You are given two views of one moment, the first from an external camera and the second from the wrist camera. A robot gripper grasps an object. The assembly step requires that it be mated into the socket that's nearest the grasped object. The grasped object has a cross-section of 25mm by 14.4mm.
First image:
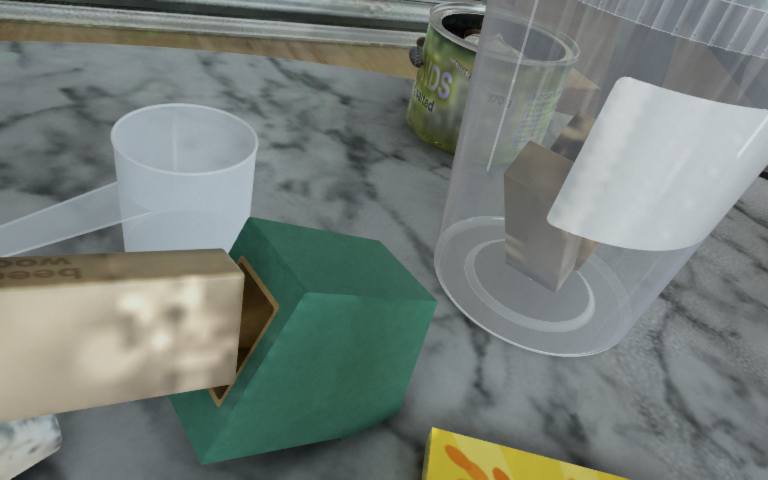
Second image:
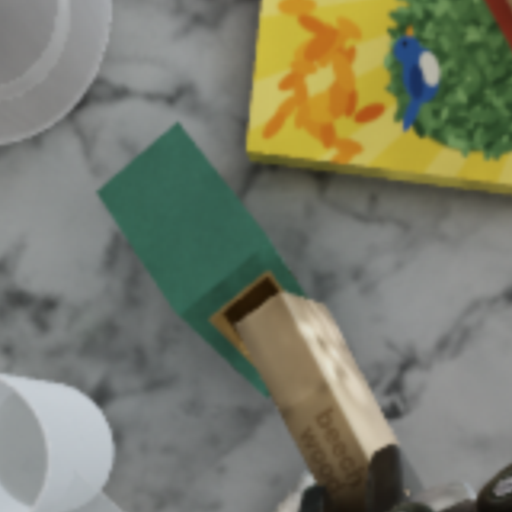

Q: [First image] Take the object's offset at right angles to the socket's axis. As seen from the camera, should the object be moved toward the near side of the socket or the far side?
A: far
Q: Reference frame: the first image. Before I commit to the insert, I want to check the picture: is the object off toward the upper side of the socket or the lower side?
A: It's off toward the upper side in the picture.
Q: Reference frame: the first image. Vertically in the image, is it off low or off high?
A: High
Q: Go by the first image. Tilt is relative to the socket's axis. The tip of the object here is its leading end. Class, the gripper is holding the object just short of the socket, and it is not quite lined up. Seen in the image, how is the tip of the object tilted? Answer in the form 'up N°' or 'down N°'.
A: up 7°
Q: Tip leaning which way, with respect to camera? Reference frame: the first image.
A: Toward the camera.
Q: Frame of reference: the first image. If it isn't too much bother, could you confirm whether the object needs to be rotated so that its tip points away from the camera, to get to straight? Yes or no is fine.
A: Yes
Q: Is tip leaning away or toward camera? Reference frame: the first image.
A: toward
